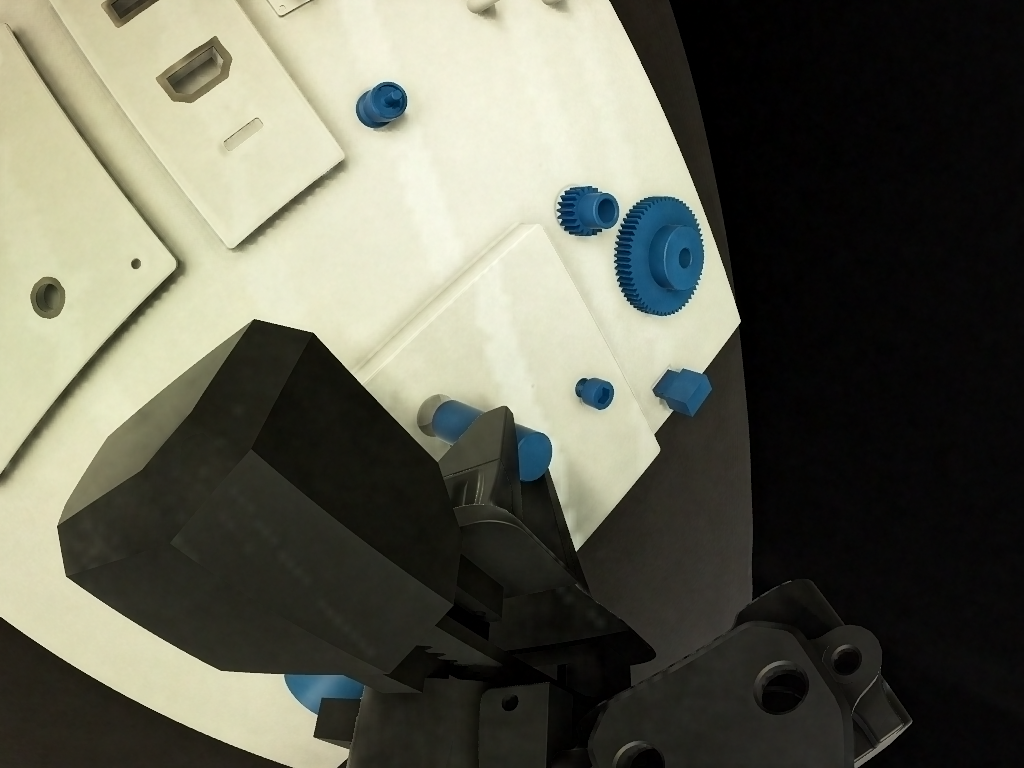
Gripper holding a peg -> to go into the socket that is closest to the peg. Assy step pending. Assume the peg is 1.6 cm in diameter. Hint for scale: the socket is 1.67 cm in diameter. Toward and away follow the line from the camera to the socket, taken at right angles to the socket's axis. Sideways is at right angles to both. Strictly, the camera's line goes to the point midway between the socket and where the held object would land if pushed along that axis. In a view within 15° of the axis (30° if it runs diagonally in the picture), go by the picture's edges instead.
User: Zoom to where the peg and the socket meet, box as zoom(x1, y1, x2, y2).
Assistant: zoom(370, 370, 540, 540)
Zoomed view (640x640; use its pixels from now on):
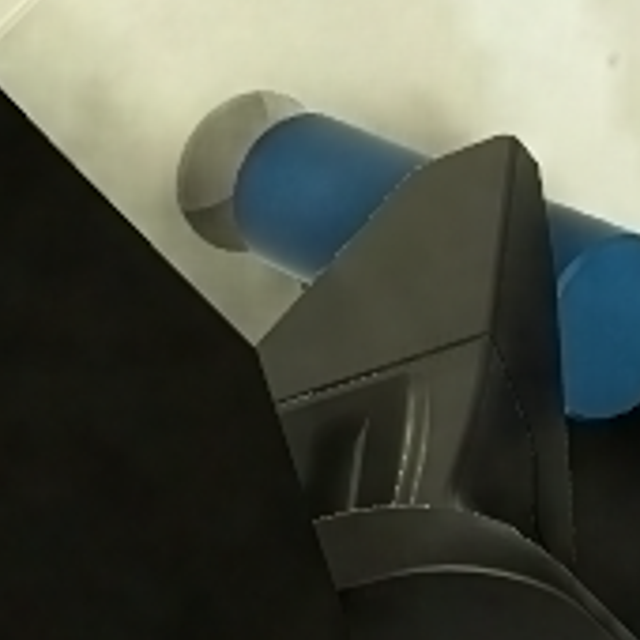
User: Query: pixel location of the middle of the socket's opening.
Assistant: [254, 172]
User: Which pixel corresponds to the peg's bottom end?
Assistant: [300, 190]
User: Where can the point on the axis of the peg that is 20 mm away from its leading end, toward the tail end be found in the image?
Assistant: [413, 240]
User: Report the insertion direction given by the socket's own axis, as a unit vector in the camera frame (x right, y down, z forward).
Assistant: [-0.56, -0.24, 0.80]
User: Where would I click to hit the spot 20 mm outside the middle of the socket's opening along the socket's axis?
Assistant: [349, 235]
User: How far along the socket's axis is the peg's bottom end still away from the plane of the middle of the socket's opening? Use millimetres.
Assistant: 4 mm
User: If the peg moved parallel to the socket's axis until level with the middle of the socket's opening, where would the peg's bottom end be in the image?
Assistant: [280, 177]
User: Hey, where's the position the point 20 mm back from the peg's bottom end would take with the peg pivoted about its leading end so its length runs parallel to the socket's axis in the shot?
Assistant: [400, 255]
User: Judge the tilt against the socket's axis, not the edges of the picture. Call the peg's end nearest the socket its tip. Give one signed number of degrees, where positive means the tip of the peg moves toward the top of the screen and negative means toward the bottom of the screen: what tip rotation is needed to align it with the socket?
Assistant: 5.0
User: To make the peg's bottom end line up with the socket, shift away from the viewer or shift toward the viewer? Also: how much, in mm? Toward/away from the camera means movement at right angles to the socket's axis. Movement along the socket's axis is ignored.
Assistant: 3 mm toward
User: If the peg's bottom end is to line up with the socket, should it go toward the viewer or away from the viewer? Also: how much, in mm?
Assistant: 3 mm toward
